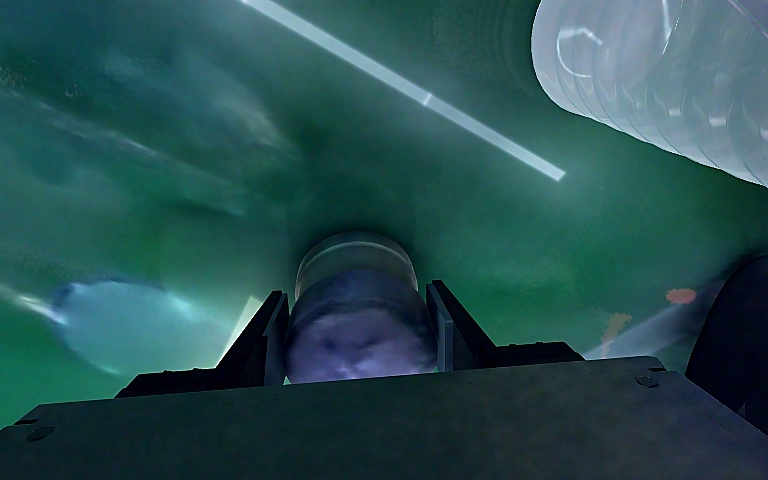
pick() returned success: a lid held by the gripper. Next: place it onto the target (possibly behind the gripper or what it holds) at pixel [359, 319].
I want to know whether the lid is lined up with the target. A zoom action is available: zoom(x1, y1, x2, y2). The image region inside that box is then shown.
zoom(280, 190, 520, 430)
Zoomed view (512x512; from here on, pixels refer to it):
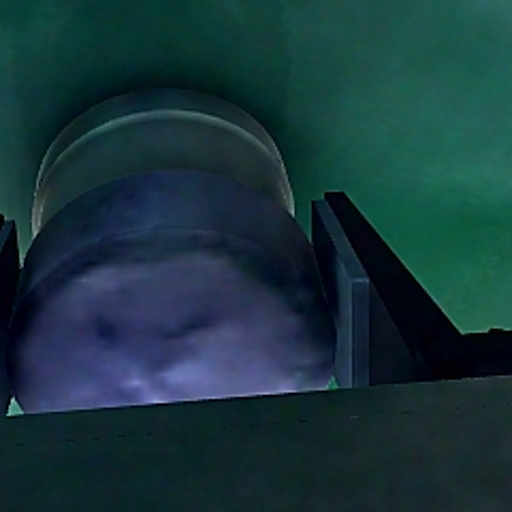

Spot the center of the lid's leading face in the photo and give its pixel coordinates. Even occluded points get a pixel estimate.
[171, 295]

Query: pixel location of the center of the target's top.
[169, 277]

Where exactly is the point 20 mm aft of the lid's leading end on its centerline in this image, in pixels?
[174, 368]

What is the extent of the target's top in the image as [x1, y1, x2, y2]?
[33, 167, 300, 371]

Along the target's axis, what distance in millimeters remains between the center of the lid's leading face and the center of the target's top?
8.4 mm

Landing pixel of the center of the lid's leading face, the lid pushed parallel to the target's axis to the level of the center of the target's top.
[169, 268]

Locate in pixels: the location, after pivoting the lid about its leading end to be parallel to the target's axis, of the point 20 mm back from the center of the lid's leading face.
[177, 369]

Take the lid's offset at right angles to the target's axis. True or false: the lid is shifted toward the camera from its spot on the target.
True

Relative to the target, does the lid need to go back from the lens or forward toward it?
Back from the lens, 2.6 mm.
